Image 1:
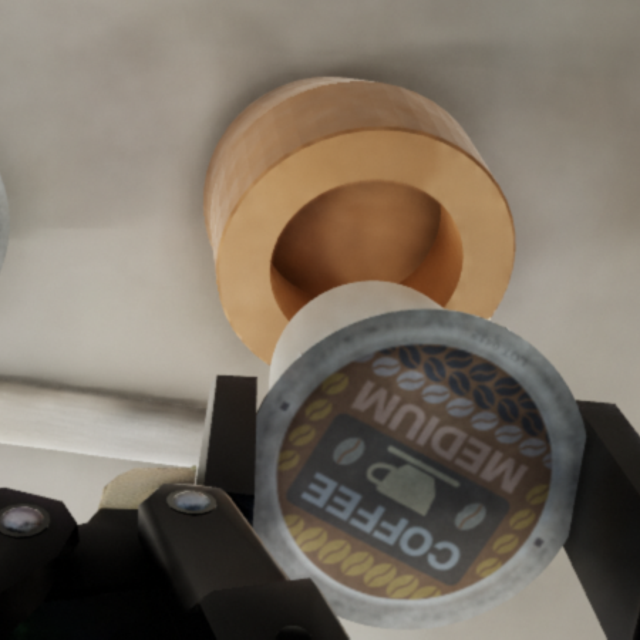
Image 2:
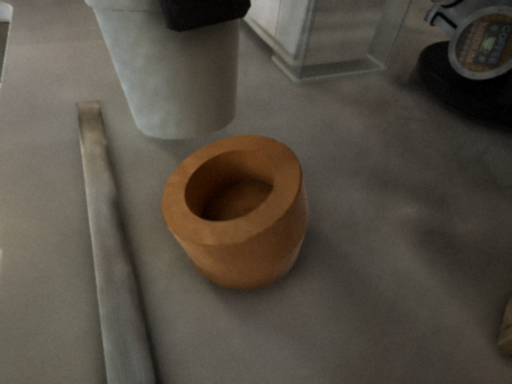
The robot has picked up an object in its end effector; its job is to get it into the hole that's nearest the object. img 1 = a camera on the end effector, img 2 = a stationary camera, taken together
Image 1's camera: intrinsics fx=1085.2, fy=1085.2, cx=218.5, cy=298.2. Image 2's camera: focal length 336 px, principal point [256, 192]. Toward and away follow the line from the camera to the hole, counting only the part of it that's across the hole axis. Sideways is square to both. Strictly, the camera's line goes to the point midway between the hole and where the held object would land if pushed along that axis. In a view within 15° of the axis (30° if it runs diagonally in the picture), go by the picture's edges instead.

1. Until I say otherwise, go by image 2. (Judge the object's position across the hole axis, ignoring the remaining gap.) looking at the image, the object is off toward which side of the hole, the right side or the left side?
the left side

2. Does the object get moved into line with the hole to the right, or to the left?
right

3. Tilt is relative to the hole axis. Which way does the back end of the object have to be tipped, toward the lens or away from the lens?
Toward the lens

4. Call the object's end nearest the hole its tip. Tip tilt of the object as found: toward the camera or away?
As found, the tip is tilted 6.4° toward the camera.

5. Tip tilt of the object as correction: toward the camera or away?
As correction, the tip should be tilted 6.4° away from the camera.

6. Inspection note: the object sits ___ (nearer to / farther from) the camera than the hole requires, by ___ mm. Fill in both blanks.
Farther from, 5 mm

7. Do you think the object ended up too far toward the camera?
No

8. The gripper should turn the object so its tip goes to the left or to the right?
So the tip goes to the right.

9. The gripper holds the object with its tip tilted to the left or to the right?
The tip is tilted to the left.
